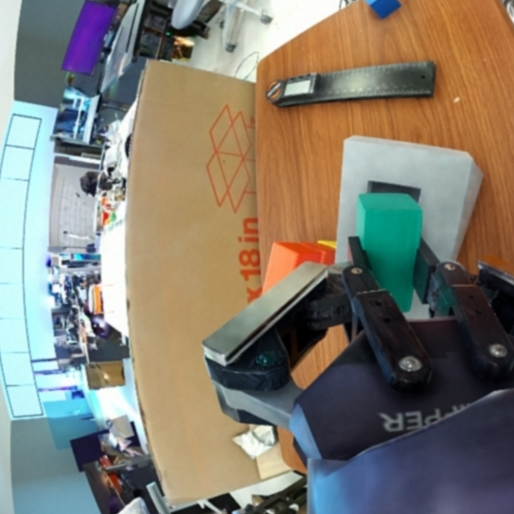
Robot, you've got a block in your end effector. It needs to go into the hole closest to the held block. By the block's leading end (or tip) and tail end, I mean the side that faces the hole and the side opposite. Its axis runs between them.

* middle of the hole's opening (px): (387, 233)
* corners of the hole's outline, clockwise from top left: (367, 179), (421, 188), (404, 281), (357, 271)
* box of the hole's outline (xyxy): [357, 179, 421, 281]
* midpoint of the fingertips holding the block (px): (382, 251)
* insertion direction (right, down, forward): [0.31, -0.38, 0.87]
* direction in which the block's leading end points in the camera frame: [-0.01, -0.37, 0.93]
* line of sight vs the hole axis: 24.5°
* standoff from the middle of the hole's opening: 12 mm
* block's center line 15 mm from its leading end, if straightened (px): (375, 254)
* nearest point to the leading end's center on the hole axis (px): (384, 241)
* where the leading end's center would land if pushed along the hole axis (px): (382, 234)

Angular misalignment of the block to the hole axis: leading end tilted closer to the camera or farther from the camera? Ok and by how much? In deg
6.1° farther

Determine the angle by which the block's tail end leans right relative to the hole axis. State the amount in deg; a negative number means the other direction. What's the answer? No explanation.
17.8

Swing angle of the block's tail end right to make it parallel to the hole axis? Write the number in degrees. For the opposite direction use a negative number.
-17.8

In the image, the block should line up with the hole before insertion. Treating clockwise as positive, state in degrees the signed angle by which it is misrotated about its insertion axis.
-4.1°
